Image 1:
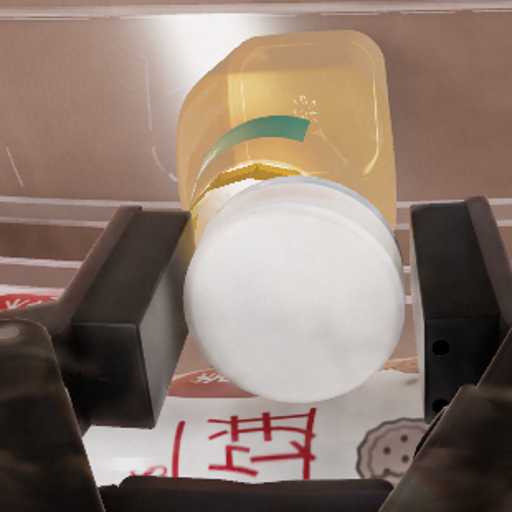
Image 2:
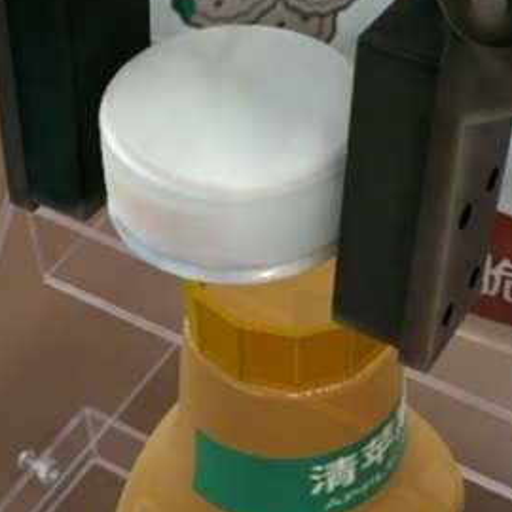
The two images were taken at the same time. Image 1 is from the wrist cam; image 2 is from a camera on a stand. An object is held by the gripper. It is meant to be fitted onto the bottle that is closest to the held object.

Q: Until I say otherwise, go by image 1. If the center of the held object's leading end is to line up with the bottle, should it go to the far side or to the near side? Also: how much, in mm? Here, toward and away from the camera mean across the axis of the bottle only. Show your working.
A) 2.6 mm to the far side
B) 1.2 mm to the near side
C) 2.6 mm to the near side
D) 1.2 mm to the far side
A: Image 1: leading end at [299, 273], bottle at [257, 258]
Image 2: leading end at [239, 192], bottle at [291, 254]
Let g be the gap along the axis, d the offset away from image 1's camera, and s the offset to the right in image 1
s ≈ 8.5 mm
In image 1 it looks 0.2 mm out along the axis: 0.37 g + 0.93 d - 0.06 s = 0.2
In image 2 it looks 9.1 mm out along the axis: 0.71 g + 0.49 d + 0.51 s = 9.1
Solving: g = 8.5 mm, d = -2.6 mm
Answer: A
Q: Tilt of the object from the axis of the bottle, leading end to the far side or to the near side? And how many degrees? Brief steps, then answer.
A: If it were straight, the object would be seen about 22° from end-on
It's seen about 22° from end-on
Its rear end leans 22 - 22 = 0°
Answer: 0°
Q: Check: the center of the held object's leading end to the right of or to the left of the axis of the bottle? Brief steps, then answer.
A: Leading end at [299, 273], bottle at [257, 258]
Gap along the axis ≈ 8.4 mm
Pushed straight on, it lands at [302, 258]
Its miss has a component of 43.5 px right
Scale that way ≈ 5.08 px/mm
Offset = 43.5 / 5.08 = 8.6 mm
Answer: Right
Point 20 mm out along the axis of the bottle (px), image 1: [244, 297]
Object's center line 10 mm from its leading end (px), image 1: [295, 294]
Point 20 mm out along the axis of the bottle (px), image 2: [292, 151]
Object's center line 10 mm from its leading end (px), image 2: [237, 139]
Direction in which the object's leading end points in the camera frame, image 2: [0.04, 0.67, 0.74]
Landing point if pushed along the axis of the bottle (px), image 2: [240, 233]
